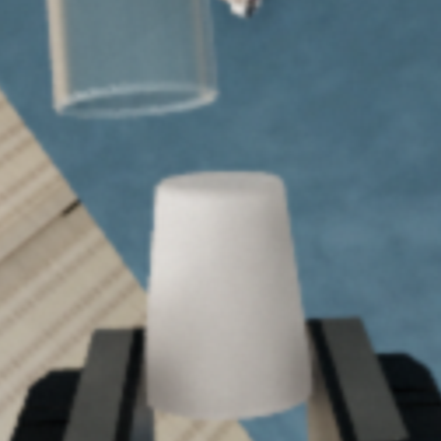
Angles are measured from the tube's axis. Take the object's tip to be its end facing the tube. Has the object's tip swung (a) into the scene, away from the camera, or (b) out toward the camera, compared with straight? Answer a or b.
b
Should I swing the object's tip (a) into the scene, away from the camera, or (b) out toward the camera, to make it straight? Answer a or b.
a
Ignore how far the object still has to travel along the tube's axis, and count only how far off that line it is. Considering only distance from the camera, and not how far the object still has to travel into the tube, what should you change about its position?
Move it farther from the camera
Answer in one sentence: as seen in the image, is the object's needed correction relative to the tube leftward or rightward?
Its needed correction is leftward.
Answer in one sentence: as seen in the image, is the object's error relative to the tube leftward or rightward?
Its error is rightward.
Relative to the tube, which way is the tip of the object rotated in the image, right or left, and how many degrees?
Right, 3 degrees
